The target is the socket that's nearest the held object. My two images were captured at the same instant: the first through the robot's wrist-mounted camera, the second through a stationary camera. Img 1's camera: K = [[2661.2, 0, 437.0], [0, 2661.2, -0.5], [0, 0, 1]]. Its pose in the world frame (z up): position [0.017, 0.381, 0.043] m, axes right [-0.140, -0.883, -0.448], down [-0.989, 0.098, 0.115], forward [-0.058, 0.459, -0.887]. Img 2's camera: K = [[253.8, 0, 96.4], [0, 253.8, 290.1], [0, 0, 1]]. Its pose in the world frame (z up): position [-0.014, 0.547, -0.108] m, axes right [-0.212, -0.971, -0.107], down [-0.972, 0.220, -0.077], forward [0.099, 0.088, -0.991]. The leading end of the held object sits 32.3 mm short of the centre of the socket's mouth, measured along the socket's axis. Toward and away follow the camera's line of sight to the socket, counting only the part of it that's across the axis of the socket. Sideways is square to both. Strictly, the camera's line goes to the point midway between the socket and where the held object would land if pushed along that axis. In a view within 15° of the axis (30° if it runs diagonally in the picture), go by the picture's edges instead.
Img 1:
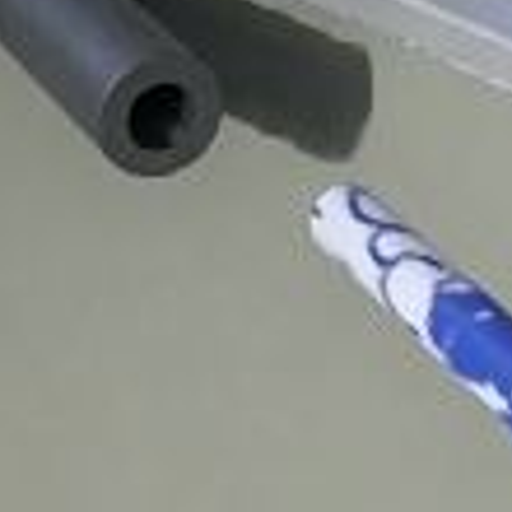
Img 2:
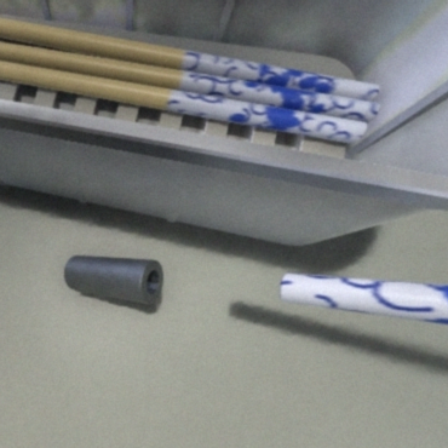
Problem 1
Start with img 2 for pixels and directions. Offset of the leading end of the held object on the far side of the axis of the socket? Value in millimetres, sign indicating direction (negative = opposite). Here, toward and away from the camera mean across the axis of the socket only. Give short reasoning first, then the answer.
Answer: Img 2: leading end at (280, 286), socket at (153, 282)
Img 1: leading end at (340, 212), socket at (161, 117)
Let g be the gap along the axis, d the offset away from img 2's camera, and s the offset downward in img 2
s ≈ -2.7 mm
In img 2 it looks 30.7 mm out along the axis: 0.88 g + 0.48 d + 0.01 s = 30.7
In img 1 it looks -5.4 mm across the axis (down is positive): -0.71 d + 0.7 s = -5.4
Solving: g = 32.2 mm, d = 4.9 mm
Answer: +4.9
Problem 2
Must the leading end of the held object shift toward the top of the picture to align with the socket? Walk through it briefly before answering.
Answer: Leading end at (280, 286), socket at (153, 282)
Gap along the axis ≈ 32.3 mm
Pushed straight in, it lands at (161, 274)
Its miss has a component of 8.4 px toward the top of the picture
Scale that way ≈ 3.1 px/mm
Offset = 8.4 / 3.1 = 2.7 mm
Answer: No
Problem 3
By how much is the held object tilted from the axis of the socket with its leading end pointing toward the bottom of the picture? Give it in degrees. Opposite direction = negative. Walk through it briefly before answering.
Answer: Leading end at (280, 286)
20 mm back along its center line: (404, 300)
If it were straight, that would be at (405, 299)
The difference has a component of 0.5 px toward the bottom of the picture
At about 5.15 px/mm, that's 0.5 / 5.15 = 0.1 mm
Its rear end leans asin(0.1 / 20) = 0° that way
Answer: 0
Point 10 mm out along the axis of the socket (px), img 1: (198, 153)
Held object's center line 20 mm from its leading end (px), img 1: (438, 304)
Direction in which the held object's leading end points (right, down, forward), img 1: [-0.47, -0.34, 0.81]
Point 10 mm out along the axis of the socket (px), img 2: (183, 286)
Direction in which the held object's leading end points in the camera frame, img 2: [-0.75, -0.14, 0.65]
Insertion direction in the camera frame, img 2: [-0.75, -0.13, 0.65]
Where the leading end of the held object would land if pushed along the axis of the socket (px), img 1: (206, 89)
